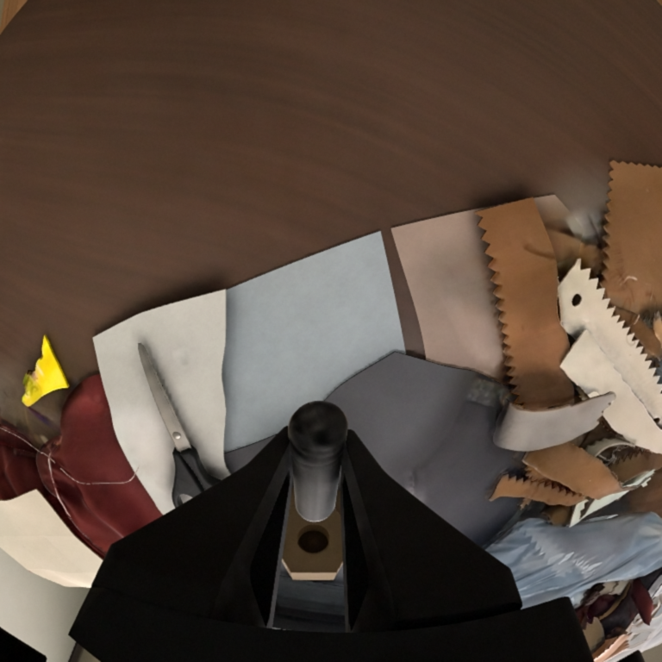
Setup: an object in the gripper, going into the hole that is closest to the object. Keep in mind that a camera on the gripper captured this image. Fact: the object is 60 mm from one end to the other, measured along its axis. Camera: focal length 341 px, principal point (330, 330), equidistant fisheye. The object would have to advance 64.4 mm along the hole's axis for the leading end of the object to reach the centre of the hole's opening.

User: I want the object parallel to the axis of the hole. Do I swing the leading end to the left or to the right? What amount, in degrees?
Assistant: 1° left

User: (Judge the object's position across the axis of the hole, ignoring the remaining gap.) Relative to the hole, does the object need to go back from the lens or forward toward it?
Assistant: Back from the lens, 4.7 mm.

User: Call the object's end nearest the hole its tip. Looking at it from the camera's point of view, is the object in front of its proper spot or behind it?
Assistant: front

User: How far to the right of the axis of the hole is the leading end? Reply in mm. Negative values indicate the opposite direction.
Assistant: -0.2

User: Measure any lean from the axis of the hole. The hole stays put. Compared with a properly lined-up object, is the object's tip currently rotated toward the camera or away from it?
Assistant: The tip is rotated 4° toward the camera.

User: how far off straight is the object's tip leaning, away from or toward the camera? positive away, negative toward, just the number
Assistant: -4°
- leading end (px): (314, 507)
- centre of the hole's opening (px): (313, 538)
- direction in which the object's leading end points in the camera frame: [-0.05, 0.81, 0.58]
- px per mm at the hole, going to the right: 1.7
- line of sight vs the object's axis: 25°
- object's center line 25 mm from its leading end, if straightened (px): (316, 483)
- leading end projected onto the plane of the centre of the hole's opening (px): (312, 545)
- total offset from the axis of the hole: 4.7 mm
